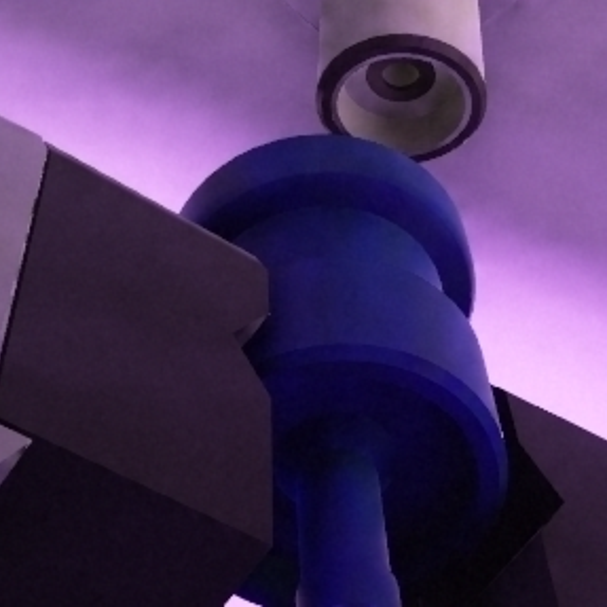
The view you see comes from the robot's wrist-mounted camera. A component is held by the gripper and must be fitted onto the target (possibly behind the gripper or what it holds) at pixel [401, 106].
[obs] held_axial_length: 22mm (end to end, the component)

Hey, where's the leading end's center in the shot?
(317, 261)
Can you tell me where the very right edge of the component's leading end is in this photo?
(467, 256)
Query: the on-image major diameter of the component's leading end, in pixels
302
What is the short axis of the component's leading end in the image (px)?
254
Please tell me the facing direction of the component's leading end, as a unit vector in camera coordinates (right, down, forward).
[-0.07, -0.37, 0.93]
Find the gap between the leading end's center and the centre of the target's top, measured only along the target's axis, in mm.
8
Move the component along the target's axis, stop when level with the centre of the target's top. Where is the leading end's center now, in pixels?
(322, 141)
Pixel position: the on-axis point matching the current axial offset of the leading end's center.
(403, 226)
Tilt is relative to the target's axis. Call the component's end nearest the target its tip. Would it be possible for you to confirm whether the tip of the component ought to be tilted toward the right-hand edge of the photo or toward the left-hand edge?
It ought to be tilted toward the right-hand edge.
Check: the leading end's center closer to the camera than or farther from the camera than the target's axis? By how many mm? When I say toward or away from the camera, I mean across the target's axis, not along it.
2 mm farther
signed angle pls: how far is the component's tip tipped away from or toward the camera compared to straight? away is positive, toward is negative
+14°
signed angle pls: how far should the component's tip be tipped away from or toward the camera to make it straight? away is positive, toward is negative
-14°
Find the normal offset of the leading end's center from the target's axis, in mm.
5
